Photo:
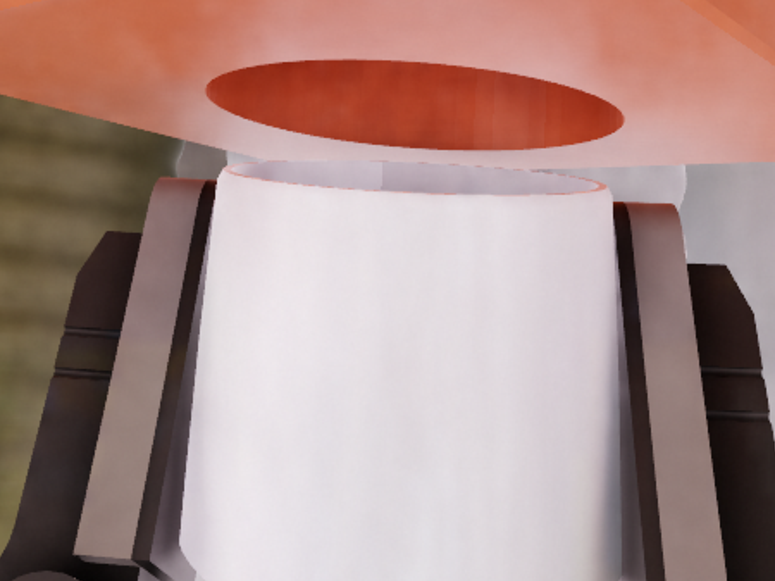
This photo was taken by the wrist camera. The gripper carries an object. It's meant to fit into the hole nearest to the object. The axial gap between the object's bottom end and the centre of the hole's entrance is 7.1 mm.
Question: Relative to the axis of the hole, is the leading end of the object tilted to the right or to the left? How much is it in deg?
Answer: left, 2°
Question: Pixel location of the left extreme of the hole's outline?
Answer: (207, 97)
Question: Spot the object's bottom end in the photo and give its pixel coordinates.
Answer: (413, 174)
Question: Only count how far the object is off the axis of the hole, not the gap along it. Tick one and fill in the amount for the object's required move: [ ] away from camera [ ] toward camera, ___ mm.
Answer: Away from camera, 3.7 mm
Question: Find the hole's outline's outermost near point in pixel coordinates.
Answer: (414, 61)
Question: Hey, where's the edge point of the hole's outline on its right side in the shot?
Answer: (620, 128)
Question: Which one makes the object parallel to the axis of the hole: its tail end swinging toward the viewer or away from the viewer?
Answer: toward
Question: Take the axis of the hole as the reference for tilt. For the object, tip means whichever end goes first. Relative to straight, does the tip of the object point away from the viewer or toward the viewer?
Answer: toward
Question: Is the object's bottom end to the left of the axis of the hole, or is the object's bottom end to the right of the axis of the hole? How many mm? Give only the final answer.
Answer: right, 0.6 mm
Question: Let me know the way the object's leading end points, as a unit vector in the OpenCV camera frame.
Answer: [0.04, -1.00, 0.05]
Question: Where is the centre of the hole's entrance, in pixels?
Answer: (411, 113)
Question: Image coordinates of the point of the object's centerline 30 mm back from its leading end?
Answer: (401, 473)
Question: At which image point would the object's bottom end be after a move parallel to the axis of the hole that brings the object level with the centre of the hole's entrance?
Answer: (418, 106)
